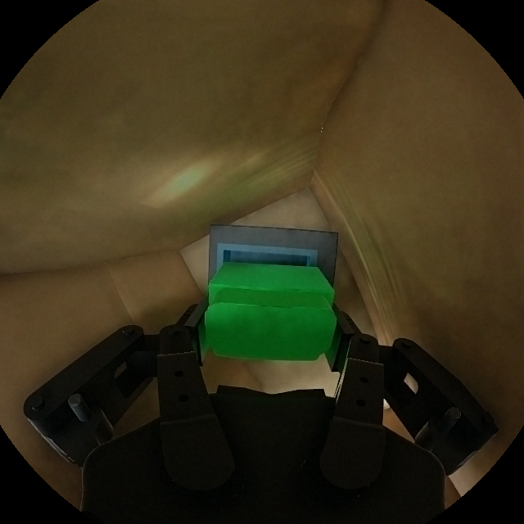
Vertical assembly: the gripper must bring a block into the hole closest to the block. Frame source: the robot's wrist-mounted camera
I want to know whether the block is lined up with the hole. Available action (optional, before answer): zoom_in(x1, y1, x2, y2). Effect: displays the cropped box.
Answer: zoom_in(200, 180, 380, 360)
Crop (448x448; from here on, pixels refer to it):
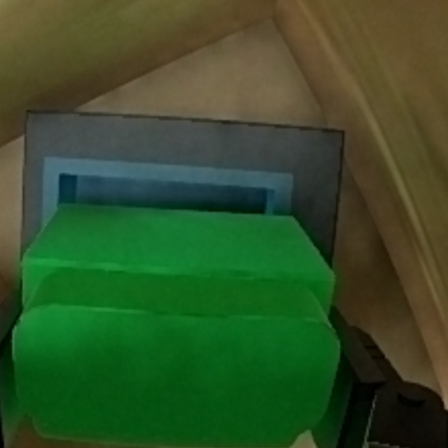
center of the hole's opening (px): [158, 283]
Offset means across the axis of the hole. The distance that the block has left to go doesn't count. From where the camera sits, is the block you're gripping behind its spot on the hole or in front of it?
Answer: Behind
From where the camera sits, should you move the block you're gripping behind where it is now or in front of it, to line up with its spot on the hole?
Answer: In front
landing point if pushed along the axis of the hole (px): [173, 301]
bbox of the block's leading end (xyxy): [60, 203, 294, 399]
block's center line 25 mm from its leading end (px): [170, 361]
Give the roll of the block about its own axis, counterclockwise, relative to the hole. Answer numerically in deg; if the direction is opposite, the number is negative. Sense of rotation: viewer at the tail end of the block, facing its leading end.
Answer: 0
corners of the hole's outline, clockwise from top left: [59, 173], [275, 189], [253, 384], [54, 363]
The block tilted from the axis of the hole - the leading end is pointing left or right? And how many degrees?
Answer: left, 7°
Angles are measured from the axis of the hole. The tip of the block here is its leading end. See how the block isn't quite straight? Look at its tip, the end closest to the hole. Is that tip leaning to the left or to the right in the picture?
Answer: Left
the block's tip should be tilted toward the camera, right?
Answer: no
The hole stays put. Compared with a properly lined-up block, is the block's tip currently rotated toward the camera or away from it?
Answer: The tip is rotated 8° toward the camera.
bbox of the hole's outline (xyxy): [54, 173, 275, 384]
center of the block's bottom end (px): [170, 311]
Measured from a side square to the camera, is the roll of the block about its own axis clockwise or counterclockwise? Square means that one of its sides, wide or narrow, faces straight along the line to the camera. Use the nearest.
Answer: clockwise
